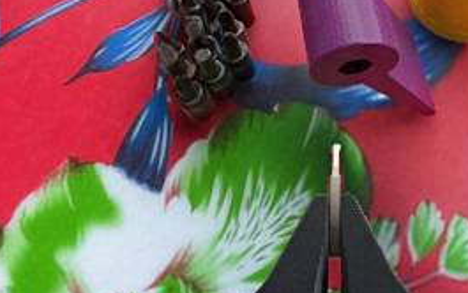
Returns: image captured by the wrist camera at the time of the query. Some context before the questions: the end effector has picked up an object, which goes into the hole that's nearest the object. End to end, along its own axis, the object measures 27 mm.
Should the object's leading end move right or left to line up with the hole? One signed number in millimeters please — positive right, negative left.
9.3
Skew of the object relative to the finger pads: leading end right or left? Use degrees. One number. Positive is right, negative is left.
1
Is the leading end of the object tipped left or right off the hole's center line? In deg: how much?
right, 10°
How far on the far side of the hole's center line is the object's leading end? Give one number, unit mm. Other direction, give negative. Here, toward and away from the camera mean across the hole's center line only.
1.8
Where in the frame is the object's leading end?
(336, 144)
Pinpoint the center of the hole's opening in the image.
(355, 67)
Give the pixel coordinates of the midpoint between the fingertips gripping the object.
(334, 214)
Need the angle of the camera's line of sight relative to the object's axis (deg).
71°
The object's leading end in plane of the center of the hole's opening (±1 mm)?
no
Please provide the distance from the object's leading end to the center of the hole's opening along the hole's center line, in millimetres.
20.6 mm
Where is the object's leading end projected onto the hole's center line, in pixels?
(370, 135)
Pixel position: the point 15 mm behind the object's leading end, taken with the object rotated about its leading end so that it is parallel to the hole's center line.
(346, 203)
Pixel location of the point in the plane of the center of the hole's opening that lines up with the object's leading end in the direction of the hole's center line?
(324, 75)
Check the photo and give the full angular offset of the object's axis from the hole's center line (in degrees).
11°
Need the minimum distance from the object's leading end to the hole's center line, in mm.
9.5 mm
